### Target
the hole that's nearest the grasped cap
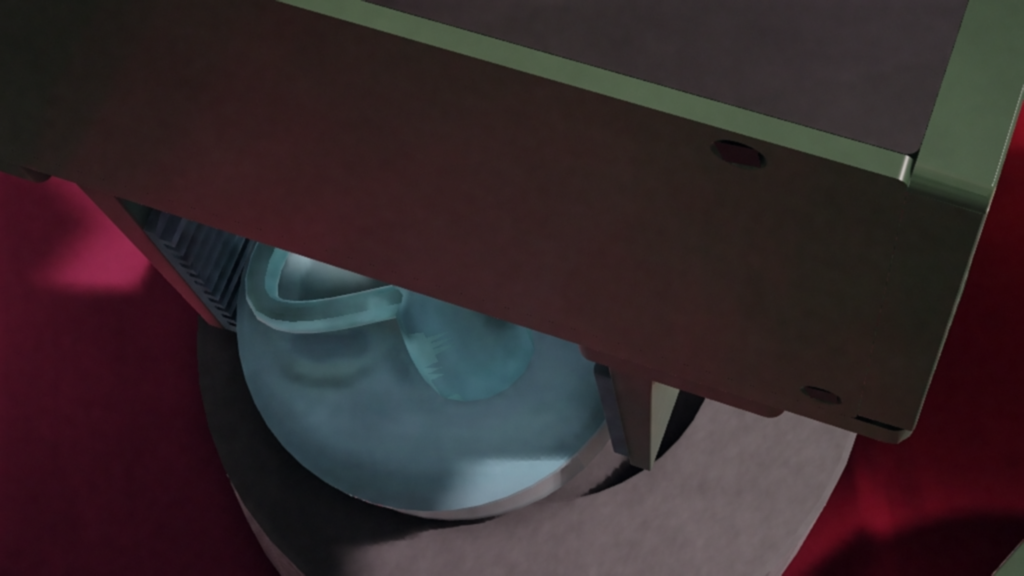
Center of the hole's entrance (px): (533, 322)
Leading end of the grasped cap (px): (460, 337)
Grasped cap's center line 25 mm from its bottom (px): (433, 300)
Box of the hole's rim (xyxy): [348, 157, 719, 502]
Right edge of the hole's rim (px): (719, 324)
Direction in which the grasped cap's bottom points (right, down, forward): [0.15, 0.26, 0.95]
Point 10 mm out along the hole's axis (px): (534, 301)
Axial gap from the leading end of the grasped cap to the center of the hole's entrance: 7.9 mm
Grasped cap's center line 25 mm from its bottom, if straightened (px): (458, 279)
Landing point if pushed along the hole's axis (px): (461, 353)
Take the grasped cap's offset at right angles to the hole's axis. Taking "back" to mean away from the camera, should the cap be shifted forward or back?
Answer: back
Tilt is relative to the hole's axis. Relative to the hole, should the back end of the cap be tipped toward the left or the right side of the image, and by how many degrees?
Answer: Toward the right side, 9.1 degrees
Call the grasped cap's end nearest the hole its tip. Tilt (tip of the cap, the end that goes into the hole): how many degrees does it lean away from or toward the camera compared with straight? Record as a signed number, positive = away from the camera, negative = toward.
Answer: 7.9°
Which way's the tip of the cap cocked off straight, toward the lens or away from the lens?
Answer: Away
